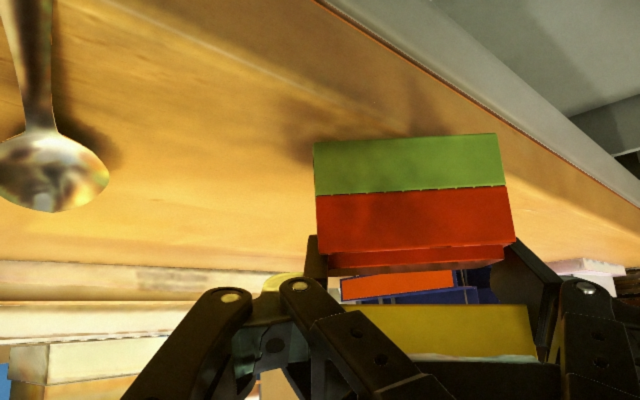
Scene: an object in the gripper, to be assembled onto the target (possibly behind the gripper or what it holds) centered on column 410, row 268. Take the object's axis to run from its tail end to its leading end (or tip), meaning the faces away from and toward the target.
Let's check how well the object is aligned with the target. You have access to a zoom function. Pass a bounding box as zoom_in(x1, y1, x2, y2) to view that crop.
zoom_in(230, 60, 570, 400)
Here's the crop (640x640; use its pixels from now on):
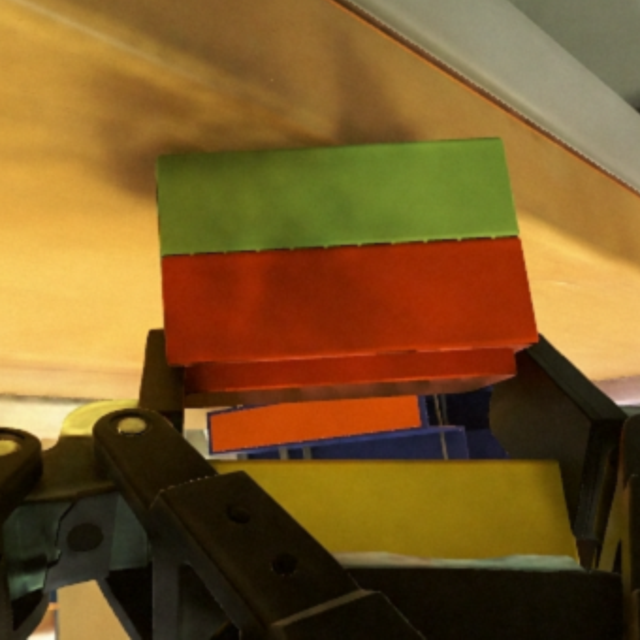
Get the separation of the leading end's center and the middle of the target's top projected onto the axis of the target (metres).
0.0147
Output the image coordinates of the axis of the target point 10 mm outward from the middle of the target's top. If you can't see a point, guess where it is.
[345, 447]
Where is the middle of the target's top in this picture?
[339, 392]
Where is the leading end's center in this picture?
[348, 474]
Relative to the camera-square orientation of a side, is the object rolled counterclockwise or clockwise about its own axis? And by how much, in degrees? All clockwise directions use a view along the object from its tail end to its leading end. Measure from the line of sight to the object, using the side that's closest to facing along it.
12° clockwise
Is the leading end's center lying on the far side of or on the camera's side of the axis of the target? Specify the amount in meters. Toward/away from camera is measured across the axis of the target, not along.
Can't tell exactly from this view: probably between 0.0030 m to the camera's side and 0.0110 m to the far side. A closer look or another angle would help.
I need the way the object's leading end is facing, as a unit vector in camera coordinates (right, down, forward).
[0.00, -0.92, 0.39]
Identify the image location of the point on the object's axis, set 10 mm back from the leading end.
[353, 531]
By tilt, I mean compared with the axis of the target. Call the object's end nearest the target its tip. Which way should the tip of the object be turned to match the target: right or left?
Left
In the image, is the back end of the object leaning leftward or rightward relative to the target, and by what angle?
Leftward, 2°
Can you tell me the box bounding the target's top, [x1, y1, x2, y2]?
[180, 373, 526, 409]
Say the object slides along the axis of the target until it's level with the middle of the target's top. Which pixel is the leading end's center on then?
[339, 392]
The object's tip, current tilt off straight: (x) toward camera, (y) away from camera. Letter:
y
